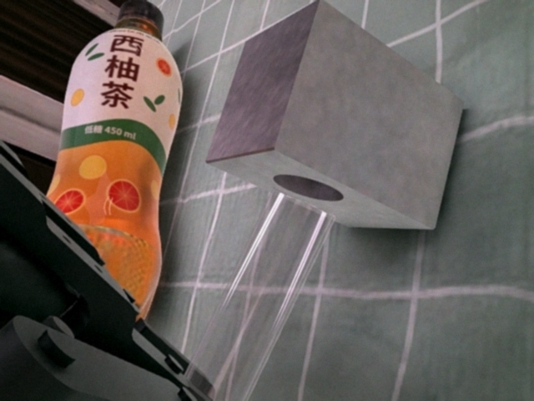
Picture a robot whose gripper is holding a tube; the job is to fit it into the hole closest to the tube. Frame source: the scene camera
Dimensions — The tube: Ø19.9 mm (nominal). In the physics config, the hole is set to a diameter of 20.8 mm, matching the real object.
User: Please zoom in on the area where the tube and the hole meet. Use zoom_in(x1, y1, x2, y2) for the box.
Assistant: zoom_in(190, 91, 500, 401)
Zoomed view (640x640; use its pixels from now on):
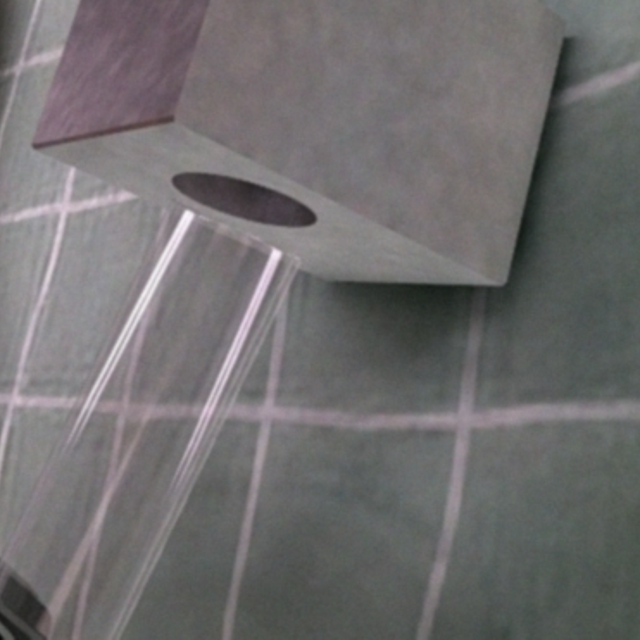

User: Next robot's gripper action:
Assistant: Swing the tube's rear end 9° right and 14° towards the camera, pivoting on its leading end. Shift the tube 0.5 mm towards the camera. Then push it straight in.

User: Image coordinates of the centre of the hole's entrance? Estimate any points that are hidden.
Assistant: (243,200)

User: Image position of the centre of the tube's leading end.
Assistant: (236,228)

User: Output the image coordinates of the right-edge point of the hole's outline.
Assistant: (316,221)

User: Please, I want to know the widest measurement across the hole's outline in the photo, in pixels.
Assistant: 151

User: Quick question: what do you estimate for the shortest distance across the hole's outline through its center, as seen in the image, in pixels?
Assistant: 37

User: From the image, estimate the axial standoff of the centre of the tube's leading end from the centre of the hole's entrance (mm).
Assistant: 3.9

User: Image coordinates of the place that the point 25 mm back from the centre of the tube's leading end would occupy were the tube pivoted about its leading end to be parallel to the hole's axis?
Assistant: (186,403)

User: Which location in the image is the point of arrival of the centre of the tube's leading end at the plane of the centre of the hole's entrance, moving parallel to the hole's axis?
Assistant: (244,202)
